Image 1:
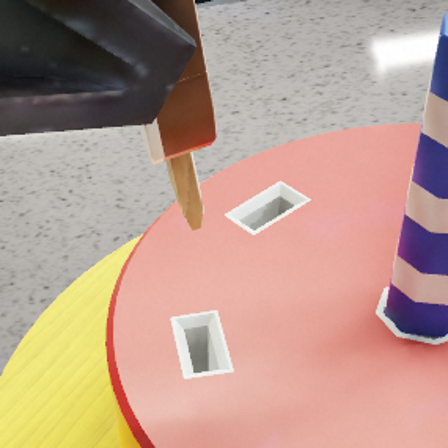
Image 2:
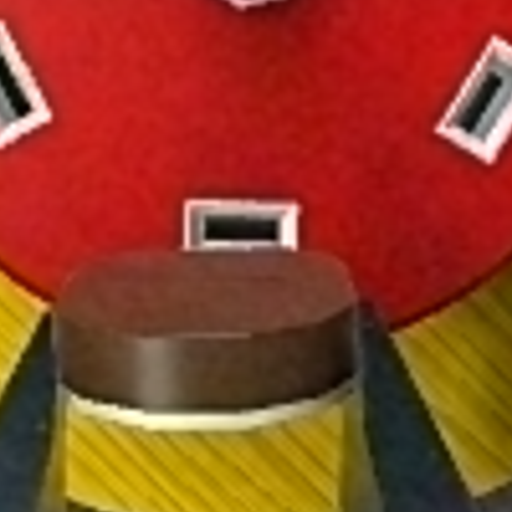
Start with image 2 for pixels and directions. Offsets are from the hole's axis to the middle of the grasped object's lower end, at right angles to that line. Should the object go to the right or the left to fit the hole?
It should go to the right.

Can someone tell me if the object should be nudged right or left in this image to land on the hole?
It should be nudged right.

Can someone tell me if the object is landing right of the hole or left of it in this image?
It's landing left of it.

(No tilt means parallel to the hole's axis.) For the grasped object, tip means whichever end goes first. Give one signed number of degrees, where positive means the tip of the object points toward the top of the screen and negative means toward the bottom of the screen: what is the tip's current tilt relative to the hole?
8

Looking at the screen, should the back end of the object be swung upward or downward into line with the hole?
upward
